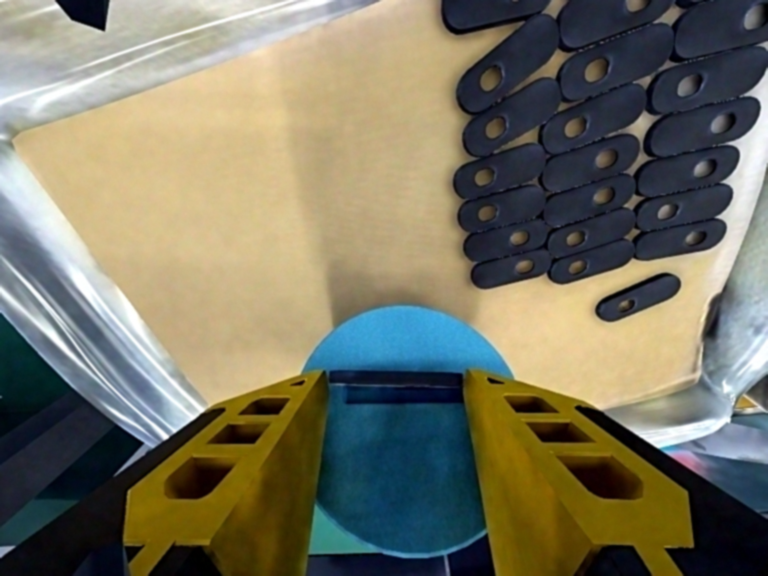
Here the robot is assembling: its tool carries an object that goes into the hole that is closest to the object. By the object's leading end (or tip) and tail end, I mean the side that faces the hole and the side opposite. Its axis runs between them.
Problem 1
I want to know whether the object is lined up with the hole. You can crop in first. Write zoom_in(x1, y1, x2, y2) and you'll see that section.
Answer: zoom_in(260, 240, 520, 500)
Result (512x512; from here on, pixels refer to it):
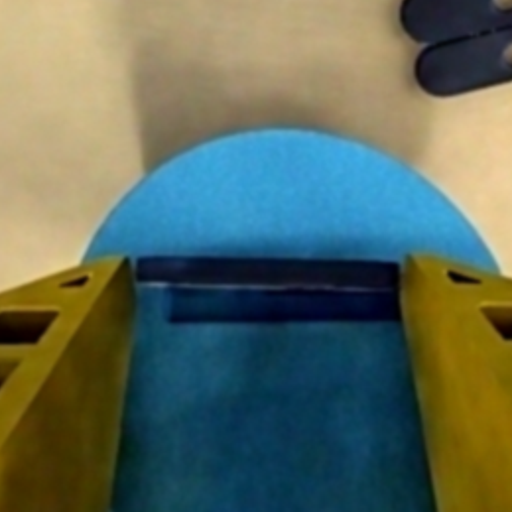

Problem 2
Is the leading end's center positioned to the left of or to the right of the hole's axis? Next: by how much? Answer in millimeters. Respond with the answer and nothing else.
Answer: 5 mm left

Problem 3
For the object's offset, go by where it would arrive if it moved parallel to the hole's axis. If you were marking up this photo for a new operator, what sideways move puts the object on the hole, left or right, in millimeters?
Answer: Right, 5 mm

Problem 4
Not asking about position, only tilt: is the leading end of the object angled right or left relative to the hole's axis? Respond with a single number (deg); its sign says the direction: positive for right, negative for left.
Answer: -2.0

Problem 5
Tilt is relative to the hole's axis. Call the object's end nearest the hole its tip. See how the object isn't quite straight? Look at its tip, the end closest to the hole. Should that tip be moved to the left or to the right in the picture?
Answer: Right

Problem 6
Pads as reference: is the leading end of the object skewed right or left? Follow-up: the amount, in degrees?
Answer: 1.1 degrees left

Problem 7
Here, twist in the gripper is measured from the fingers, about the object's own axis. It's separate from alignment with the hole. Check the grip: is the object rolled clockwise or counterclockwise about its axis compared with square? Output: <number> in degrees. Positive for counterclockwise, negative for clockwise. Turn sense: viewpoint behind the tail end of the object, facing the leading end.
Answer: -1.4

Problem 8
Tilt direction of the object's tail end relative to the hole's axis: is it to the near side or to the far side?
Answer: near side

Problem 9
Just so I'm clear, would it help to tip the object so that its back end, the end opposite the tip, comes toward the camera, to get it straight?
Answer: No

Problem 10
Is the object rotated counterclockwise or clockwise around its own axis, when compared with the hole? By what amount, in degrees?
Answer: 1.7 degrees clockwise

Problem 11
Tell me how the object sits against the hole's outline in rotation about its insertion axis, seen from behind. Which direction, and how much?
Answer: Clockwise, 1.7 degrees
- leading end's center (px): (265,277)
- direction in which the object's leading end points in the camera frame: [0.03, 0.39, 0.92]
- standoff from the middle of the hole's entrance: 10 mm
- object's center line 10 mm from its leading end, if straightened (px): (265,255)
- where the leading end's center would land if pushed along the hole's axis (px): (266,296)
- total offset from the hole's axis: 5 mm
